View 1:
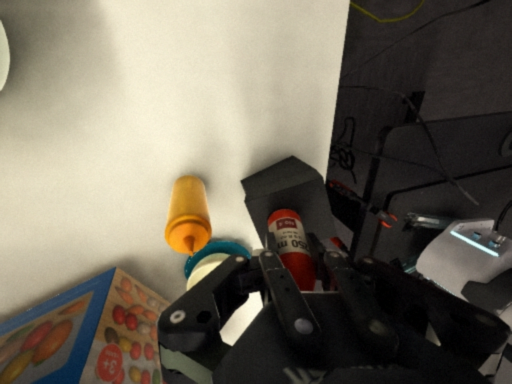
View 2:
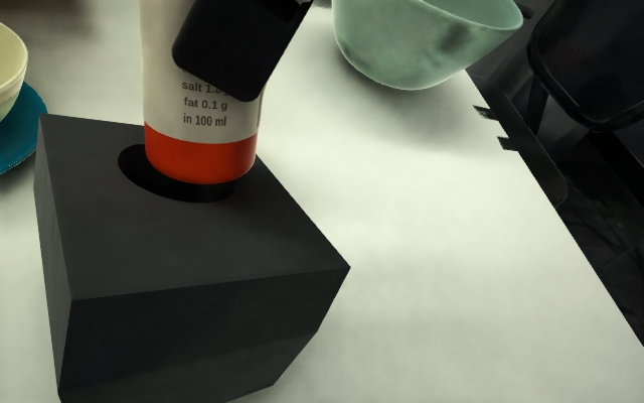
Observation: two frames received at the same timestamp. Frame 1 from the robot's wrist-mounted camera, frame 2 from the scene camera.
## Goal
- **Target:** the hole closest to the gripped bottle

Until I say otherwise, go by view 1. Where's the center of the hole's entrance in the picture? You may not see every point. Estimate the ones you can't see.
(283, 222)
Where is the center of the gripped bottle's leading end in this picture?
(283, 220)
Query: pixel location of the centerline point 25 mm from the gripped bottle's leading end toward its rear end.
(287, 238)
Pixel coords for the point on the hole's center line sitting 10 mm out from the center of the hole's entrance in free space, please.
(284, 227)
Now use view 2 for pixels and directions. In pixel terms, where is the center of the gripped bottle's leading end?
(201, 161)
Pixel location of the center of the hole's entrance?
(180, 170)
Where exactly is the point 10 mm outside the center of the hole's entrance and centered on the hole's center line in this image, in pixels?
(187, 142)
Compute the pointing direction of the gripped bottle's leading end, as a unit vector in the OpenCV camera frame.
[-0.19, 0.82, 0.54]
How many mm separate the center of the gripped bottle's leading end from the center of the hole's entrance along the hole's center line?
4.2 mm
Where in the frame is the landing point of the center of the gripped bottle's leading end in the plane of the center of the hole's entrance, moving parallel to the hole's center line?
(198, 172)
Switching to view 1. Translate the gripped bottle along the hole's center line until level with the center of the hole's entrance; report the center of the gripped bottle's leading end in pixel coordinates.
(282, 218)
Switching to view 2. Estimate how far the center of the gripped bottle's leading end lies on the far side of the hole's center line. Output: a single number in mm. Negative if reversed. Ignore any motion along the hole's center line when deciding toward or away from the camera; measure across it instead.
1.5
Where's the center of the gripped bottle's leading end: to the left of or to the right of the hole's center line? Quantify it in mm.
5.4 mm right
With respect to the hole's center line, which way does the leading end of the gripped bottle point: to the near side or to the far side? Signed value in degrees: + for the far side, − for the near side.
4
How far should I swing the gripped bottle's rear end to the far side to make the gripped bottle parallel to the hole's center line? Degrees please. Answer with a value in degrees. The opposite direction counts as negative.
4
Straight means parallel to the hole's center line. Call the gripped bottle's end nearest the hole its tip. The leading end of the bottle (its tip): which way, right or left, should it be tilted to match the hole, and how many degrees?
Left, 11°
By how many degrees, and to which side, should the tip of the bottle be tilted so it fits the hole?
11° to the left
